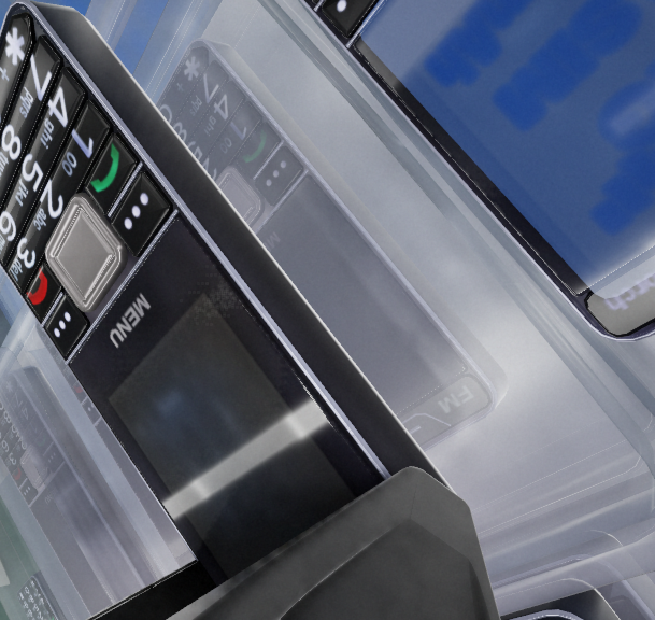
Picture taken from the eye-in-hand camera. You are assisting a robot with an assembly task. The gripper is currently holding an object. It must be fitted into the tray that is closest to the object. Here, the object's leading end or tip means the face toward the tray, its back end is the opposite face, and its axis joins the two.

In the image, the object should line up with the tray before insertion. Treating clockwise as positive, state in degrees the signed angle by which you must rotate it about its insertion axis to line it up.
-2°
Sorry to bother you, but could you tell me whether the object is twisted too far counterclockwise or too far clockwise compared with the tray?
Clockwise
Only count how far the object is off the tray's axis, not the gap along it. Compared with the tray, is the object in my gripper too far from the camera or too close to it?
It's too far from the camera.
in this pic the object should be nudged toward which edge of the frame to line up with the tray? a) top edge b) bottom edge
a
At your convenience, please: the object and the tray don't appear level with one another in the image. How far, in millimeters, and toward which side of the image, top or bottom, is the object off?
Toward the bottom, 0.9 mm
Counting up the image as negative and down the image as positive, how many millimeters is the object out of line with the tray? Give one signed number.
+0.9 mm
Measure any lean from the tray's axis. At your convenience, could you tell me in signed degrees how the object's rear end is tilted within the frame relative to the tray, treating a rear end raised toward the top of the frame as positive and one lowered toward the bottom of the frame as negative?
-4°
